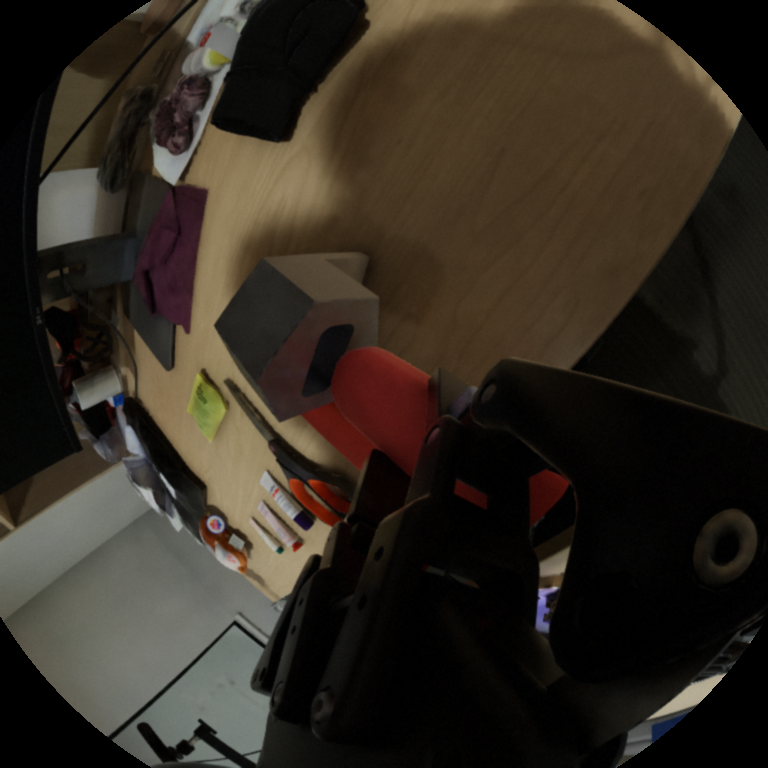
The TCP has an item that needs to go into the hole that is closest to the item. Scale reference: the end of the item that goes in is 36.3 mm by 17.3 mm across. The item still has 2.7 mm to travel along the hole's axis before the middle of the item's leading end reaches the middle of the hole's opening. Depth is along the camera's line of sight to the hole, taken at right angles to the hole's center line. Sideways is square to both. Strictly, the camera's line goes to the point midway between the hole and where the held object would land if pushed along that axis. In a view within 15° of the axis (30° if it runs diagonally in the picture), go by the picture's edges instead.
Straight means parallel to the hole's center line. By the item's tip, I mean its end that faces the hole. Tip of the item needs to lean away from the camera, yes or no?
No
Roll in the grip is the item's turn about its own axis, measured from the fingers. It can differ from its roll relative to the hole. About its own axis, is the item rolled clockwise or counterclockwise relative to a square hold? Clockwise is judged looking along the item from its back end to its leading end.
Counterclockwise
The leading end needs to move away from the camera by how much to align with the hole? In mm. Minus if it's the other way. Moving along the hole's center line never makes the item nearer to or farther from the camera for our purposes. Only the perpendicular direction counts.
-10.0
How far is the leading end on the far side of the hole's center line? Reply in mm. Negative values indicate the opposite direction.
10.0
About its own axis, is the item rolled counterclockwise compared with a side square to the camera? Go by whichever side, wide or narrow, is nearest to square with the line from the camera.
Yes
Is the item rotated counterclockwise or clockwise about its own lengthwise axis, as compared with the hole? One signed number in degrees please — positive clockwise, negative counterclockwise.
1
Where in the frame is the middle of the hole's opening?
(327, 362)
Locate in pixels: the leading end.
(343, 368)
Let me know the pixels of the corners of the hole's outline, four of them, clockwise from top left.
(322, 327), (357, 322), (330, 388), (299, 400)
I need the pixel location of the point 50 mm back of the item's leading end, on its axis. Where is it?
(428, 432)
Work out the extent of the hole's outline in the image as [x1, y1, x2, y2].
[299, 322, 357, 400]
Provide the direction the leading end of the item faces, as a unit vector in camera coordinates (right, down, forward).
[-0.74, -0.54, 0.39]
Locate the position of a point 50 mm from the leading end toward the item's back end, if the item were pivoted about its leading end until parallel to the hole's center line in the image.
(421, 441)
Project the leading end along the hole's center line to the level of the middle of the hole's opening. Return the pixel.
(339, 364)
